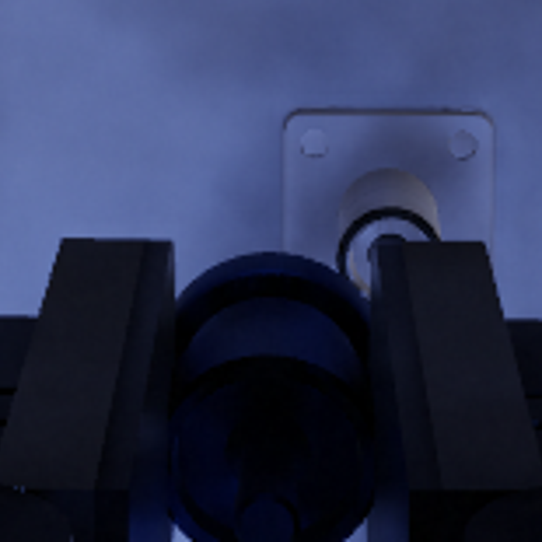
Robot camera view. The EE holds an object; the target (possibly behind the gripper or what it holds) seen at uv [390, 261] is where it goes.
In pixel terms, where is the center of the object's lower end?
(271, 355)
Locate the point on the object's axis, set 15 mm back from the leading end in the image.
(267, 463)
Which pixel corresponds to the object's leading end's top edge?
(271, 247)
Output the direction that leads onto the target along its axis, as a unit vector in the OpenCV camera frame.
[0.02, -0.06, 1.00]
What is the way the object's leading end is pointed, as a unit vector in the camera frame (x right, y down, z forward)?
[0.00, -0.21, 0.98]
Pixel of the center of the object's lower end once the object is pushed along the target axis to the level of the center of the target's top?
(285, 232)
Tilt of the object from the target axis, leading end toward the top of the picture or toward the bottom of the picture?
up
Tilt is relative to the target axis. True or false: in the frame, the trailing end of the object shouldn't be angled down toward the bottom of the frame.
True
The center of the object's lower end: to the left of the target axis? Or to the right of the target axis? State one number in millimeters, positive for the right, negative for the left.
-8.2
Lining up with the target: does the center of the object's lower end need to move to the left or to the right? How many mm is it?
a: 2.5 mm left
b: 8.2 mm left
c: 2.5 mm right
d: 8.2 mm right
d
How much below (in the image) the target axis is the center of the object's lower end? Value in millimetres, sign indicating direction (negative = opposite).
-2.3
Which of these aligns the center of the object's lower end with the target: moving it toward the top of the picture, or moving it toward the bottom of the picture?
down
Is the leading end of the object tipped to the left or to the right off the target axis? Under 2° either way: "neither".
neither
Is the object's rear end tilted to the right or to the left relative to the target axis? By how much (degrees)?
1° right
